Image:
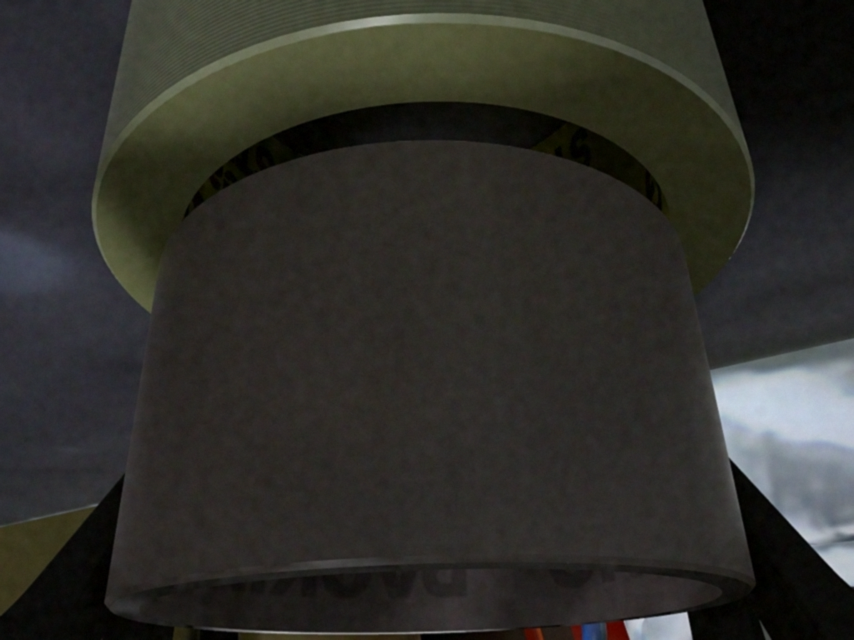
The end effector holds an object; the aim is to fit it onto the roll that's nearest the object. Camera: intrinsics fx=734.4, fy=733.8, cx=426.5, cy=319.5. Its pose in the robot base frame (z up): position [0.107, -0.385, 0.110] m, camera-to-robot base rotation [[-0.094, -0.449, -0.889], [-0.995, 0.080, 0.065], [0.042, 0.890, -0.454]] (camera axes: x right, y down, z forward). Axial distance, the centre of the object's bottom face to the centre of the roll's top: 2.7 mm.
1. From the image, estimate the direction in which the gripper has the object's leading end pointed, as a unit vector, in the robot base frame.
[0.00, -0.02, -1.00]
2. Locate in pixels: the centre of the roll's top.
(426, 271)
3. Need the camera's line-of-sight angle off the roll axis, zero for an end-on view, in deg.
59 deg
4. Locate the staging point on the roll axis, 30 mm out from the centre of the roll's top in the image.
(435, 450)
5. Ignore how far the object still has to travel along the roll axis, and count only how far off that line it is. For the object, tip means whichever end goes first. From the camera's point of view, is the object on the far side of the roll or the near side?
The far side
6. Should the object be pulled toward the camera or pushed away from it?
pulled
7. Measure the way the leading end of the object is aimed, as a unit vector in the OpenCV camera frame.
[-0.03, -0.89, 0.45]
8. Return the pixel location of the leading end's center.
(423, 305)
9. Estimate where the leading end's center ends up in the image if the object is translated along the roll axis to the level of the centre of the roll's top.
(422, 291)
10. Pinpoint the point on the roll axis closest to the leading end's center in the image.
(427, 285)
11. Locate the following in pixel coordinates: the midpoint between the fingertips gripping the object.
(427, 457)
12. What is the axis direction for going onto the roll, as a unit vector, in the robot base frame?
[0.00, 0.00, -1.00]
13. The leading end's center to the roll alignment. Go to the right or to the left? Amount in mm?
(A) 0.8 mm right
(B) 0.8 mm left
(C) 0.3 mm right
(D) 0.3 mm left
A
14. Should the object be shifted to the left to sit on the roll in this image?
No
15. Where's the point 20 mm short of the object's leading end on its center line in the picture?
(426, 418)
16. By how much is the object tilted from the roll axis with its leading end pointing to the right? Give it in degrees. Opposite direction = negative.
1
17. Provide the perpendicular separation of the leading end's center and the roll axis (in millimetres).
6.8 mm
